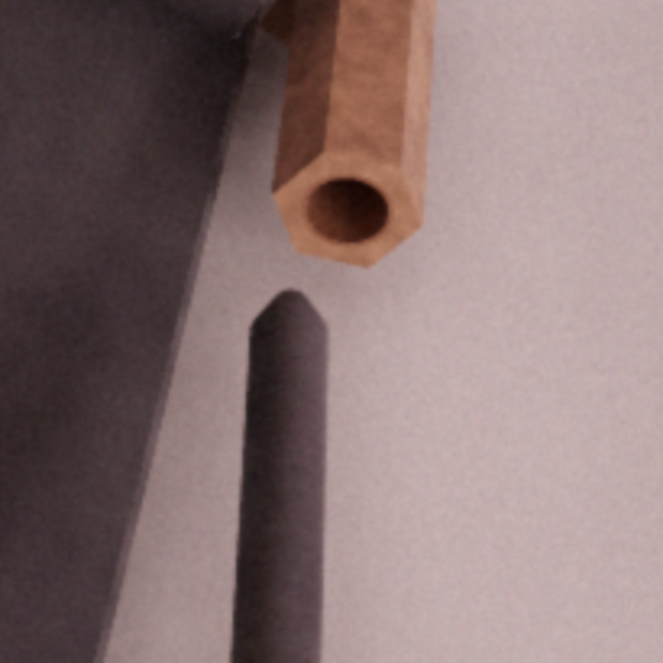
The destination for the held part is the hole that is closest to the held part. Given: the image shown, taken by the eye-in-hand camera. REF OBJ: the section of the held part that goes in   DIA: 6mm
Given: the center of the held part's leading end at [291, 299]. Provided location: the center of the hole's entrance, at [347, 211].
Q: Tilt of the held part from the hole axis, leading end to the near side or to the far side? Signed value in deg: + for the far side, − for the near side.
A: -1
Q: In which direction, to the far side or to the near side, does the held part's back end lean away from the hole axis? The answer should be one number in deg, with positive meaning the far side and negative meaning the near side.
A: 1
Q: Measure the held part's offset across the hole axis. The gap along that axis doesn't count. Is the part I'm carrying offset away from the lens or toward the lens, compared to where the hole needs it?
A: It's offset toward the lens.
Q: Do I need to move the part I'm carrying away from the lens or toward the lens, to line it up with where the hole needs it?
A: I need to move it away from the lens.
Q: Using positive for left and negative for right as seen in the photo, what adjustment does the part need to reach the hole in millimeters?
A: -3.7 mm
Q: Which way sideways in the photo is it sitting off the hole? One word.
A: left
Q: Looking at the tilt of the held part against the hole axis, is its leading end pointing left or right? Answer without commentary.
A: left
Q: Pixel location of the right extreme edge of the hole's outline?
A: [388, 215]
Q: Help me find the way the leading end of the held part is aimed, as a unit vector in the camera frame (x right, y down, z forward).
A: [0.04, -0.64, 0.76]
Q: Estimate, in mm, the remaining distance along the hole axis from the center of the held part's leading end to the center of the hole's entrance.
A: 13.8 mm
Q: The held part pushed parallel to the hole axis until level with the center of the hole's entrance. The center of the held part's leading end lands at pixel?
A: [303, 189]
